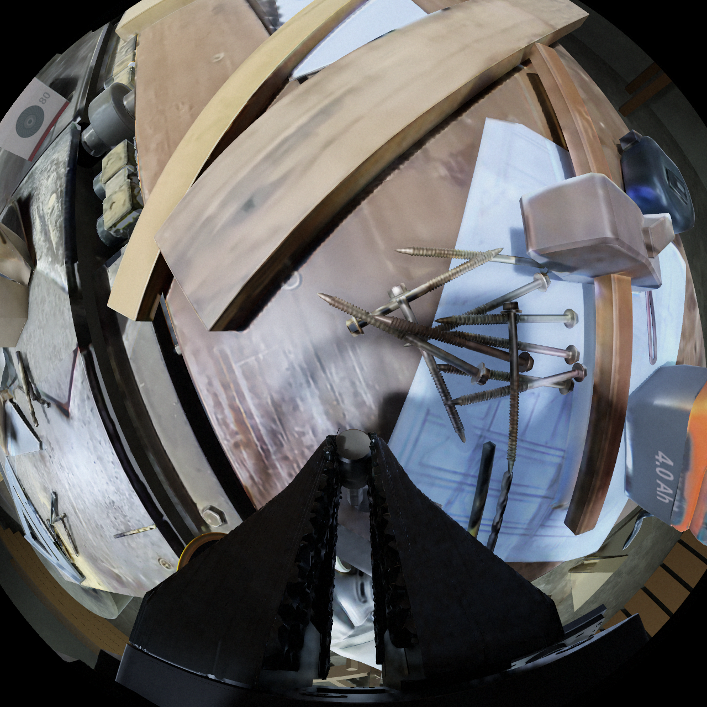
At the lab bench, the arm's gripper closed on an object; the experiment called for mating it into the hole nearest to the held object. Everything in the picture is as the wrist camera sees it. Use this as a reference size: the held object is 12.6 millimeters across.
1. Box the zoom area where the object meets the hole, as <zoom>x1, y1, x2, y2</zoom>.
<zoom>260, 390, 420, 550</zoom>
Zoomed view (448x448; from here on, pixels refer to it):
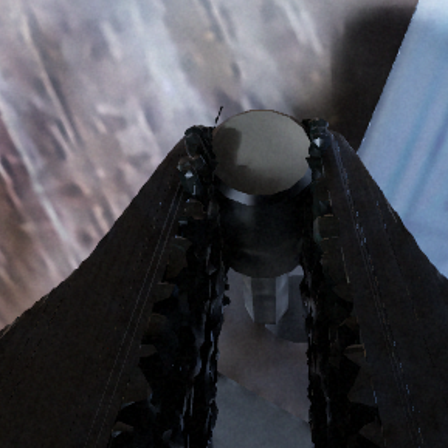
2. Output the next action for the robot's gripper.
Tilt the object's rear end 12 deg to the far side, pivoting on its leading end. Move the object 6 mm right and 2 mm to the far side. Then guide it straight in.
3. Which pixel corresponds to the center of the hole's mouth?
(302, 308)
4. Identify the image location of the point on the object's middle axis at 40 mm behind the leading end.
(261, 183)
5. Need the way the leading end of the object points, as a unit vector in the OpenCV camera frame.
[0.02, 0.77, 0.64]
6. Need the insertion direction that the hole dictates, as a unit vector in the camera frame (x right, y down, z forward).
[0.01, 0.89, 0.46]
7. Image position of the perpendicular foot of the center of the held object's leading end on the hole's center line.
(302, 298)
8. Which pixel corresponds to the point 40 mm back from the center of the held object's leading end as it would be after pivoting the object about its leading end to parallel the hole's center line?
(264, 127)
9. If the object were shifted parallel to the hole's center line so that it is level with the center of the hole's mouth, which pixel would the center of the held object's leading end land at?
(266, 318)
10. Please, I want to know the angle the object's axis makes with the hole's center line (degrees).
12 deg
